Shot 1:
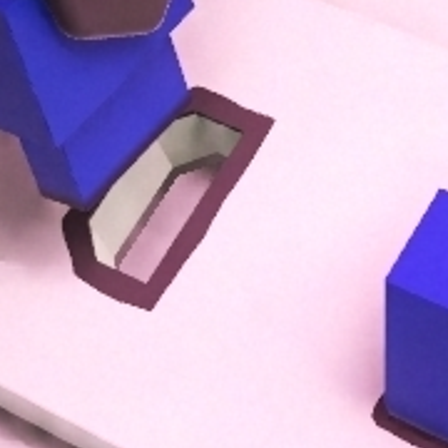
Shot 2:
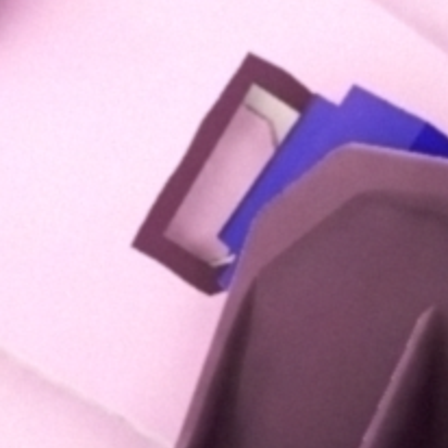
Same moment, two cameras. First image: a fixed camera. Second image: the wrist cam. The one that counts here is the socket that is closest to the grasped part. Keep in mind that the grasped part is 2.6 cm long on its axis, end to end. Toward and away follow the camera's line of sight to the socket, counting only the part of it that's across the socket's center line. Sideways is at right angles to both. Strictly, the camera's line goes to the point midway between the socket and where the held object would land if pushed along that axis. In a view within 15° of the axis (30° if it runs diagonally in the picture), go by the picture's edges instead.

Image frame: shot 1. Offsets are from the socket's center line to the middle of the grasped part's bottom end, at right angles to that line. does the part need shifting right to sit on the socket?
yes
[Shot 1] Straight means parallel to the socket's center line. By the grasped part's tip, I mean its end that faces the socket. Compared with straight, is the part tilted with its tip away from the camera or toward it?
It's tilted with its tip toward the camera.
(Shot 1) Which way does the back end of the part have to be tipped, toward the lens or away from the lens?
Toward the lens
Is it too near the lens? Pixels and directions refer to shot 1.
No
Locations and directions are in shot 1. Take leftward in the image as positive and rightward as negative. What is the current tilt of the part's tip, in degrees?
9°
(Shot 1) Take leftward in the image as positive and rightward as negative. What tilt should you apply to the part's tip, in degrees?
-9°
